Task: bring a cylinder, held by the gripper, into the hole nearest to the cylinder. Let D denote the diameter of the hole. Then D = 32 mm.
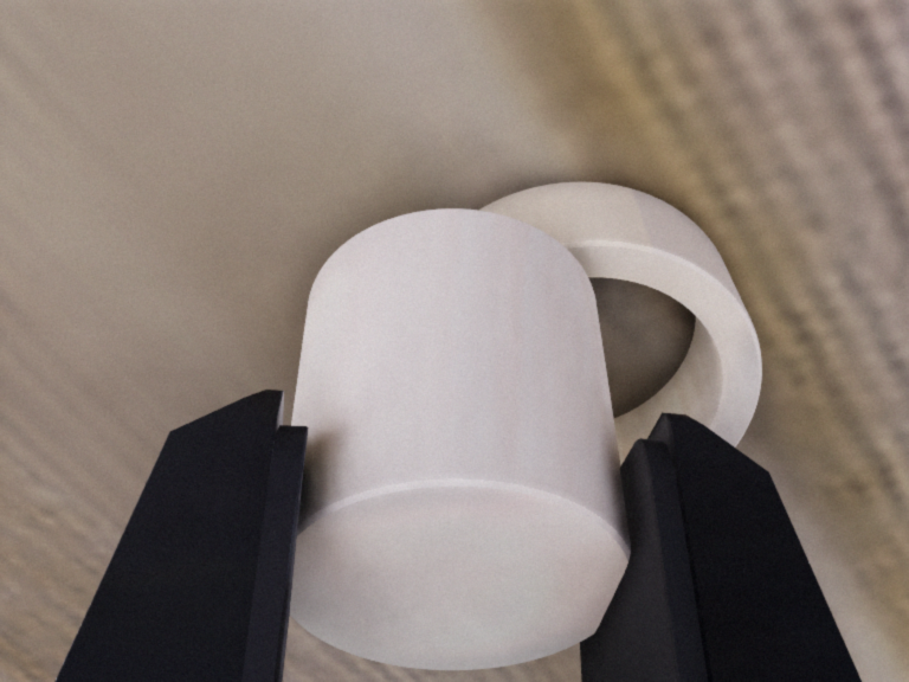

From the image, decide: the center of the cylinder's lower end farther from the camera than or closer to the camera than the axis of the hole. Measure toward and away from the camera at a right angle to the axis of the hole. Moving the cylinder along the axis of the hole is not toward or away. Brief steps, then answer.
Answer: Leading end at (452, 320), hole at (581, 400)
Gap along the axis ≈ 5.9 mm
Pushed straight in, it lands at (451, 290)
Its miss has a component of 125.6 px closer to the camera
Scale that way ≈ 7.32 px/mm
Offset = 125.6 / 7.32 = 17.2 mm
Final answer: Closer
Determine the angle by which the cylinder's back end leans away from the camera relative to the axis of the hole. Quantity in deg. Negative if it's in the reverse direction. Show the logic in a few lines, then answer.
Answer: If it were straight, the cylinder would be seen about 34° from end-on
It's seen about 45° from end-on
Its back end leans 45 - 34 = 11° farther from the camera, so its leading end points closer to the camera
Final answer: +11
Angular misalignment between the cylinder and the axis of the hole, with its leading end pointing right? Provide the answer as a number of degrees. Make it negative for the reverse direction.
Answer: +2
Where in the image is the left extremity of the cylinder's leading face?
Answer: (311, 334)
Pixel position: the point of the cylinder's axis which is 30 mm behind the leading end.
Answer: (453, 581)
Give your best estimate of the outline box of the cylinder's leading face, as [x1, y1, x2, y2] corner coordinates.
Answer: [308, 206, 595, 412]
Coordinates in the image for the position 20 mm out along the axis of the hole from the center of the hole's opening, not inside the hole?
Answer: (606, 525)
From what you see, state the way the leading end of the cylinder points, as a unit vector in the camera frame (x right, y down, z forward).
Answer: [-0.01, -0.72, 0.70]
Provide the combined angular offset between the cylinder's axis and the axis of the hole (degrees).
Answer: 11°
